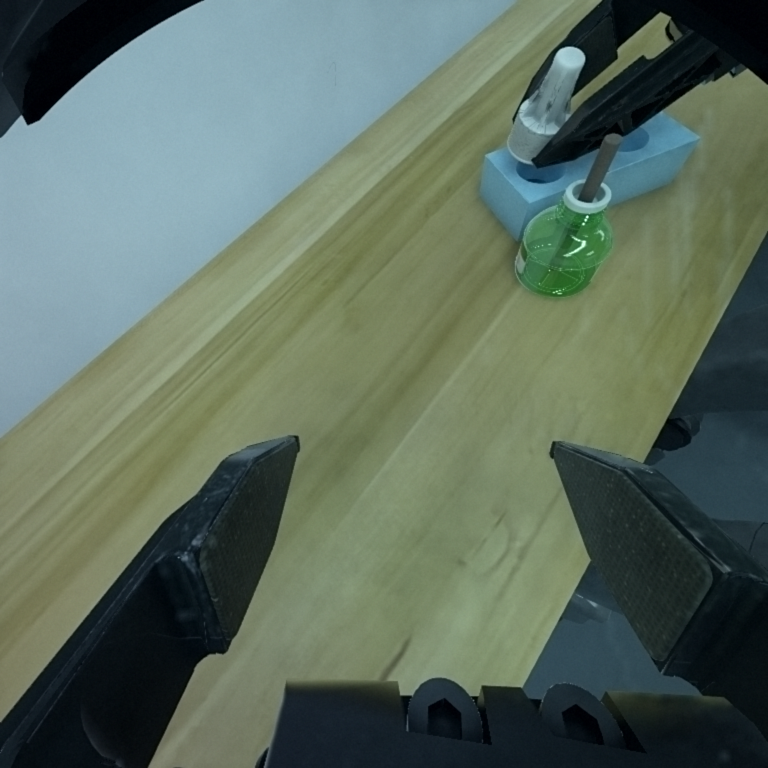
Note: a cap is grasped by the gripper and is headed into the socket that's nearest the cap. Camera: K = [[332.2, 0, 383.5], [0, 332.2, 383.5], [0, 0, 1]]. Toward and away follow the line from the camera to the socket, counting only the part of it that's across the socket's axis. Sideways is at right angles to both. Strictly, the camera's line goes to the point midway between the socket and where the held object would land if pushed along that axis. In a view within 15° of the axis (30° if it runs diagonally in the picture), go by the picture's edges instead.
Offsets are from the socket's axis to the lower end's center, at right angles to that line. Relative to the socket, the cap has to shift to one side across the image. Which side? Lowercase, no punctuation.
right
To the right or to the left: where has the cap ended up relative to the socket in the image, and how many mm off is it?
To the left, 9 mm
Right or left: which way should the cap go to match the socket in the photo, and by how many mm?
Right, 9 mm
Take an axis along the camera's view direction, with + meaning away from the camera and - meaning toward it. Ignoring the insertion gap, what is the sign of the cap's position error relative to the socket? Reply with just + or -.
-
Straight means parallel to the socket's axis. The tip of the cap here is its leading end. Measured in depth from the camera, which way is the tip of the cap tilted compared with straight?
Away from the camera
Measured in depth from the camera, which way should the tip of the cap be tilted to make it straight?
Toward the camera
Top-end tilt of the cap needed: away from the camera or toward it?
The top end needs tilting 6° away from the camera.
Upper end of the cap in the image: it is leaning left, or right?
right
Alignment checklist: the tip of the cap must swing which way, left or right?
right
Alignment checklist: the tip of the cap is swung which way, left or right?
left
